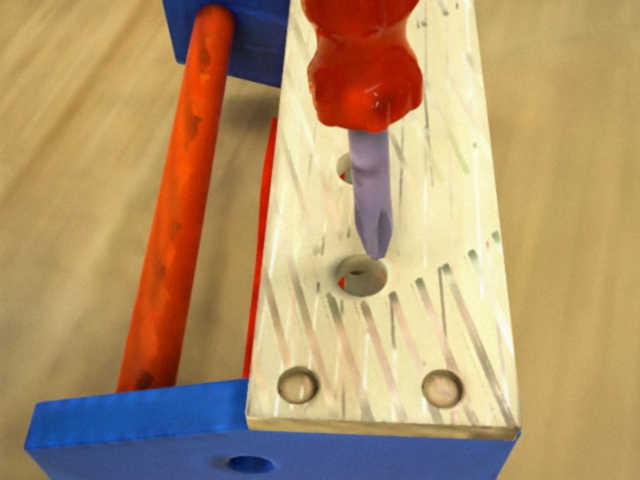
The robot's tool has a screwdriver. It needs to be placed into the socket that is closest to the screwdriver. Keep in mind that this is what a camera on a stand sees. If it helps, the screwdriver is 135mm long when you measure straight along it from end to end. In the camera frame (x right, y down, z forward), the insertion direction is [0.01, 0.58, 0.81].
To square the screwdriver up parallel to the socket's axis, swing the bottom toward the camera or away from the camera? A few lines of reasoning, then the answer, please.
Bottom at x=376, y=255
50 mm back along its center line: x=366, y=115
If it were straight, that would be at x=387, y=128
The difference has a component of 13.1 px away from the camera
At about 3.22 px/mm, that's 13.1 / 3.22 = 4.1 mm
Its top leans asin(4.1 / 50) = 5° that way, so its bottom points toward the camera
=> Away

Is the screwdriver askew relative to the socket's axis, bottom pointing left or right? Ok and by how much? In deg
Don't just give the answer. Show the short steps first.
Bottom at x=376, y=255
50 mm back along its center line: x=366, y=115
If it were straight, that would be at x=387, y=128
The difference has a component of 21.7 px left
At about 4.46 px/mm, that's 21.7 / 4.46 = 4.9 mm
Its top leans asin(4.9 / 50) = 6° that way, so its bottom points right
=> Right, 6°
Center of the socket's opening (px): x=361, y=274
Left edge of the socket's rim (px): x=336, y=272
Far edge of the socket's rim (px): x=363, y=253
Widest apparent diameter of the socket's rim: 52 px
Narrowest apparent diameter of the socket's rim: 43 px
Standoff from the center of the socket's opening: 9.4 mm
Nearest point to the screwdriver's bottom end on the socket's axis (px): x=363, y=255
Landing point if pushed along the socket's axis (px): x=374, y=274
